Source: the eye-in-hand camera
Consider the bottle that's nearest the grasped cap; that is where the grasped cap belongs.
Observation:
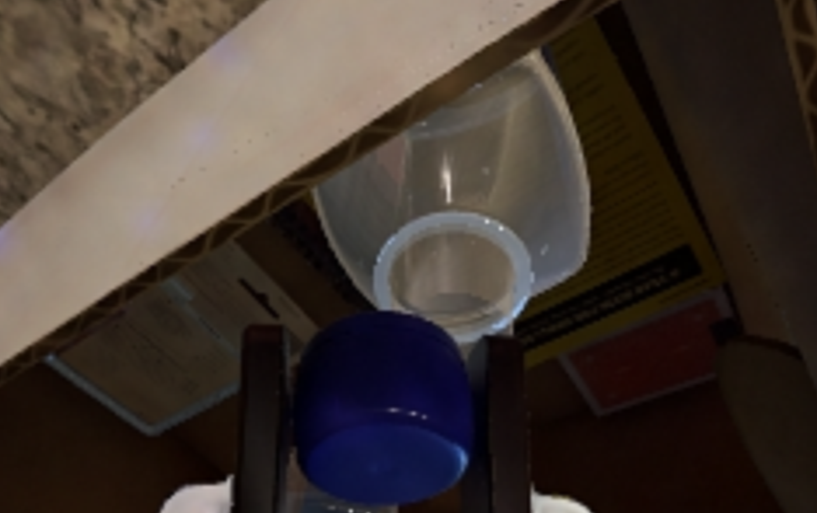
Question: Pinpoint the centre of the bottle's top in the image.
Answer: [451, 341]
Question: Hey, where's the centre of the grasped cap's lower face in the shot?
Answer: [380, 366]
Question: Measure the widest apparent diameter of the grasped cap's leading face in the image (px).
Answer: 163 px
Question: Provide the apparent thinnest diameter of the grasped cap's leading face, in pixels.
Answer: 106 px
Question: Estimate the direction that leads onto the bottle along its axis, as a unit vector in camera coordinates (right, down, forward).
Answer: [0.10, -0.71, 0.69]
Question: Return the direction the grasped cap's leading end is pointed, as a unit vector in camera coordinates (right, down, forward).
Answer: [0.00, -0.78, 0.62]
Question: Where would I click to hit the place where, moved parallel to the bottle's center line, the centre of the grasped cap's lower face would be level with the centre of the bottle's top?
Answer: [383, 339]
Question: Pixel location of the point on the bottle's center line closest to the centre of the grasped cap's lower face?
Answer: [451, 368]
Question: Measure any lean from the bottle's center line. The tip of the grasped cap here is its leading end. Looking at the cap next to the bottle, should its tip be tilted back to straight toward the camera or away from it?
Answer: Its tip should be tilted back away from the camera.
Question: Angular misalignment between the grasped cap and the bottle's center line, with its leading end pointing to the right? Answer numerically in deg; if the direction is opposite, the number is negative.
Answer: -5.5
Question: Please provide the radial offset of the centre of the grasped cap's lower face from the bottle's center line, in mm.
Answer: 13.0 mm
